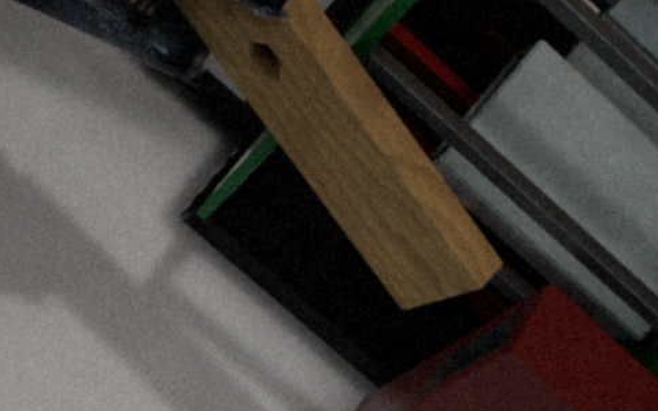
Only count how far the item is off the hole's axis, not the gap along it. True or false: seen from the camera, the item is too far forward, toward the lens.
True
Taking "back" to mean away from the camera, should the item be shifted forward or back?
back
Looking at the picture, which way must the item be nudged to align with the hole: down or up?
Down
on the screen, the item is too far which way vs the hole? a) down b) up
b
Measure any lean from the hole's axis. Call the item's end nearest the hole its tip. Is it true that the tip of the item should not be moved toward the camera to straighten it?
No
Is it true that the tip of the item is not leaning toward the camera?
Yes
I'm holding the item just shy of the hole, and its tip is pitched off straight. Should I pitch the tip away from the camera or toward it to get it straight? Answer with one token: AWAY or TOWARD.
TOWARD
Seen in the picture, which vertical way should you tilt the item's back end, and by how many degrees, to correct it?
Down, 11°
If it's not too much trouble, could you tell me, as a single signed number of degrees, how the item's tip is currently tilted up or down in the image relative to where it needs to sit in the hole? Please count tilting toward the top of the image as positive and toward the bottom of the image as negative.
-11°
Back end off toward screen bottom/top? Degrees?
Toward screen top, 11°
